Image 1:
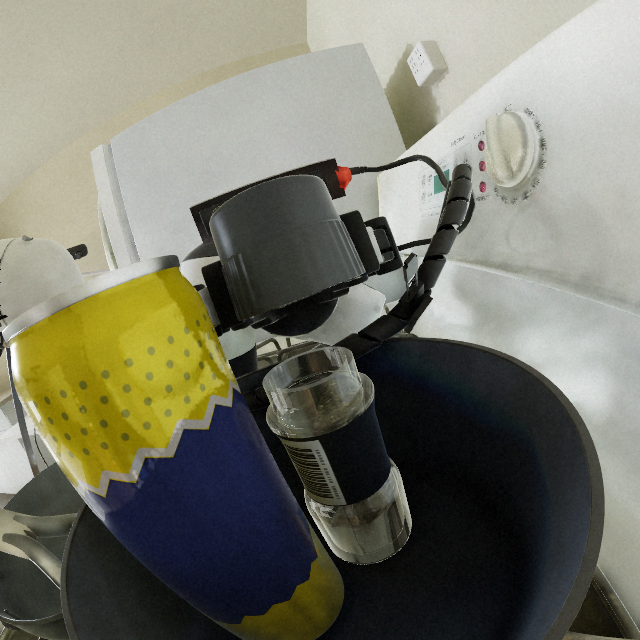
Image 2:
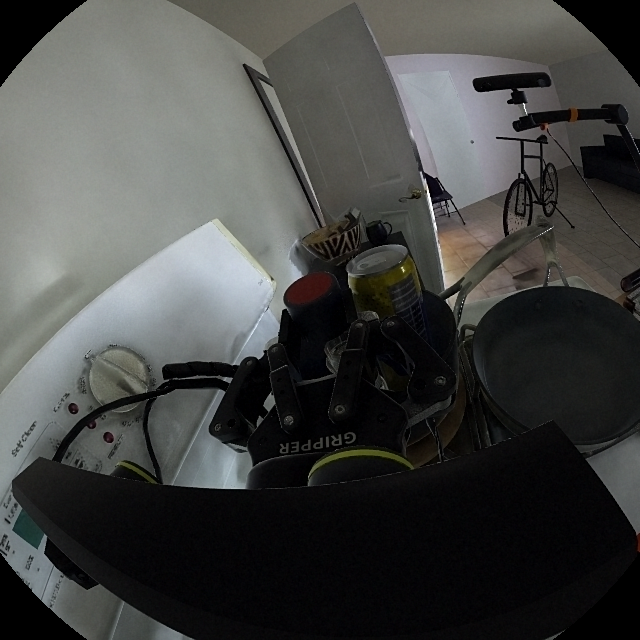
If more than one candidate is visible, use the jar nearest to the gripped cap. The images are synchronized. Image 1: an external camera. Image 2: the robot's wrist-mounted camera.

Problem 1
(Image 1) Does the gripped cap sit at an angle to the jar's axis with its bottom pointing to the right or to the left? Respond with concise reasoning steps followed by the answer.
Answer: Bottom at (301, 296)
30 mm back along its center line: (269, 212)
If it were straight, that would be at (273, 208)
The difference has a component of 4.0 px to the left
At about 3.09 px/mm, that's 4.0 / 3.09 = 1.3 mm
Its upper end leans asin(1.3 / 30) = 2° that way, so its bottom points to the right
So: Right
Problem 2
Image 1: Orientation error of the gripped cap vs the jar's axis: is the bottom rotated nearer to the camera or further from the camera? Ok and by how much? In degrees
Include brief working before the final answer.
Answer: If it were straight, the gripped cap would be seen about 81° from end-on
It's seen about 89° from end-on
Its upper end leans 89 - 81 = 8° further from the camera, so its bottom points nearer to the camera
So: Nearer, 8°
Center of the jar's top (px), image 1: (306, 367)
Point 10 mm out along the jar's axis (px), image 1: (297, 341)
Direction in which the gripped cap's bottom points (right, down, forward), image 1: [0.36, 0.93, 0.11]
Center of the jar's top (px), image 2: (343, 343)
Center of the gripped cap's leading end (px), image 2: (325, 322)
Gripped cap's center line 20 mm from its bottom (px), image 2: (315, 302)
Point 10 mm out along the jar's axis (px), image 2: (338, 334)
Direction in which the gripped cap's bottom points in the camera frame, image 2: [0.35, 0.71, 0.61]
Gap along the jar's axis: 24.1 mm
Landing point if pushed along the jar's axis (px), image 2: (336, 345)
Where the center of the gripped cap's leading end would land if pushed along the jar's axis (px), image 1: (323, 361)
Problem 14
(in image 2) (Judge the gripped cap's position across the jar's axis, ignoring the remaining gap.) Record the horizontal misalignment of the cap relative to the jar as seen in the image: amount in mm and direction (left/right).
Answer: 5.9 mm left
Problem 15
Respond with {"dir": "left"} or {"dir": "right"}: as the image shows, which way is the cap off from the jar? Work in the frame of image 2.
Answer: {"dir": "left"}
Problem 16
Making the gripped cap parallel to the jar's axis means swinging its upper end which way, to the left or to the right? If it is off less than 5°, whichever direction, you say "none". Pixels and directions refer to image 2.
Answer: none
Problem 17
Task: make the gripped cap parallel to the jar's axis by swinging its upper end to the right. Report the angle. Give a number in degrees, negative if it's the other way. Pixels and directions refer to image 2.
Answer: 0
